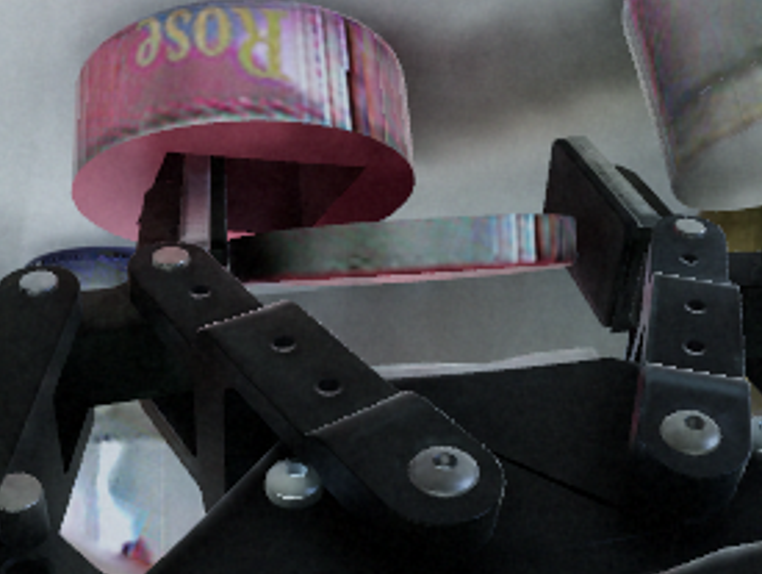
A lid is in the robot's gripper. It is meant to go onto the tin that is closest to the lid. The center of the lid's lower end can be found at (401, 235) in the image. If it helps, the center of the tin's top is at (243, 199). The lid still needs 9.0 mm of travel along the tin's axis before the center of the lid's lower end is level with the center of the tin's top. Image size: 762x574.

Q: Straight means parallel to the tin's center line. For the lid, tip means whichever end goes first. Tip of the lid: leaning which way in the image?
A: Right
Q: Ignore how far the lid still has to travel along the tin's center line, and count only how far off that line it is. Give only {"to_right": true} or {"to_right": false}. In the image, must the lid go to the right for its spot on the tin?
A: {"to_right": false}
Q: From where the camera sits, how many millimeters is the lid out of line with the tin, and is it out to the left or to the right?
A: 29.4 mm, to the right
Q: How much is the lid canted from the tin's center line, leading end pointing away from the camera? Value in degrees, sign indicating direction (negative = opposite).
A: -15
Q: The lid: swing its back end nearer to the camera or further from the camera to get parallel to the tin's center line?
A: Nearer
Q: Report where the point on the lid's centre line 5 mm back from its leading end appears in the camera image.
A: (402, 261)
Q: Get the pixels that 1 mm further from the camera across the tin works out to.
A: 2.0
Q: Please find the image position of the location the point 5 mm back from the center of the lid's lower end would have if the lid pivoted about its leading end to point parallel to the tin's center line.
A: (404, 260)
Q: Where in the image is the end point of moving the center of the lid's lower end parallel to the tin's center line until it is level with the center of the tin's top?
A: (396, 191)
